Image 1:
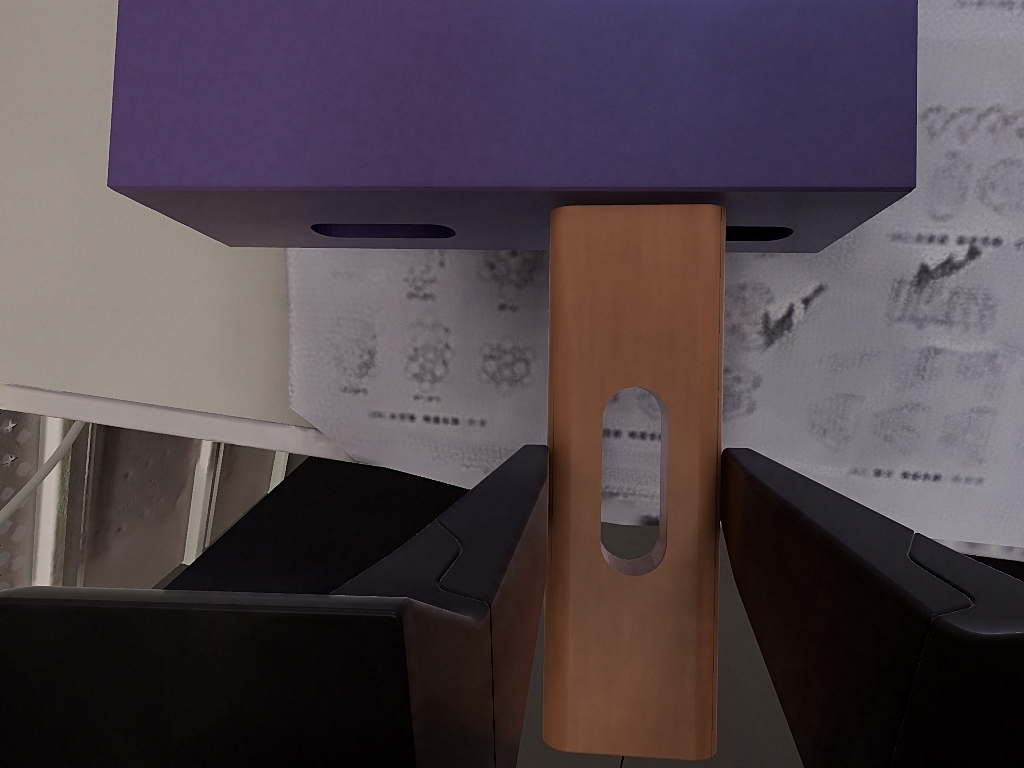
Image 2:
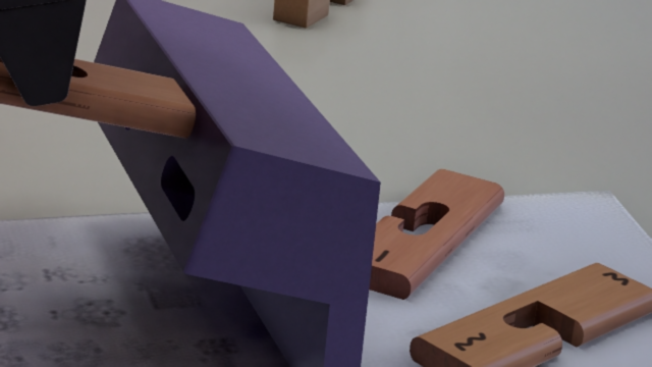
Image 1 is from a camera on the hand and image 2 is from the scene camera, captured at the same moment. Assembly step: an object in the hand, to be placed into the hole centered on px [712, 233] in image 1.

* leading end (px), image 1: (636, 212)
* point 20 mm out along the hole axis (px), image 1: (710, 336)
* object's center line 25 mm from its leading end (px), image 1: (633, 361)
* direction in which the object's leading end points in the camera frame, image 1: [0.01, -1.00, -0.01]
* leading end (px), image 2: (179, 107)
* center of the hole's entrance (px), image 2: (177, 187)
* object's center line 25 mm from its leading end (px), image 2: (96, 91)
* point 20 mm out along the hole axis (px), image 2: (111, 172)
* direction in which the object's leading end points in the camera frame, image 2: [0.89, 0.16, 0.44]
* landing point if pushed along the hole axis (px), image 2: (184, 109)
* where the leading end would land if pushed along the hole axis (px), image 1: (636, 203)

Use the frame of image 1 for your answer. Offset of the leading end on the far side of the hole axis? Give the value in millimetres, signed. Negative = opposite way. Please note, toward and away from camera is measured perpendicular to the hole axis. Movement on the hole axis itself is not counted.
-20

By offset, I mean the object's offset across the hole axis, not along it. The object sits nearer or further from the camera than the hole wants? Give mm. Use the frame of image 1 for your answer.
Nearer, 20 mm.

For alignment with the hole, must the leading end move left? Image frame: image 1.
no

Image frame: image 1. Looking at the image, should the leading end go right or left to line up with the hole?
right

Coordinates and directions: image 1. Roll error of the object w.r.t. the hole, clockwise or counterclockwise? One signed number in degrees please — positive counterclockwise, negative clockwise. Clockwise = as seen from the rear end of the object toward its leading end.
-0.1

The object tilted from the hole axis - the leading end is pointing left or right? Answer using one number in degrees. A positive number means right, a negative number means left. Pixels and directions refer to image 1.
-0.4

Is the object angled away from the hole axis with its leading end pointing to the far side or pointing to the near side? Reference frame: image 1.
near side

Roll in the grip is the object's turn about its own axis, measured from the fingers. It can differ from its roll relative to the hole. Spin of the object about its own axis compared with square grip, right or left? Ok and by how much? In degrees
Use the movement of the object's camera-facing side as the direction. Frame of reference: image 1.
1.8° left

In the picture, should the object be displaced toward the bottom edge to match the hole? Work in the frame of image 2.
Yes

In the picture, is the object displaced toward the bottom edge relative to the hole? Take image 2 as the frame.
No

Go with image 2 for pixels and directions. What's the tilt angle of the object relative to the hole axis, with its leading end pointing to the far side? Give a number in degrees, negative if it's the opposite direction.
-0.2

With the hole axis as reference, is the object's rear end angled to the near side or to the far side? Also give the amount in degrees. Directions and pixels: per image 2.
0.2° to the far side
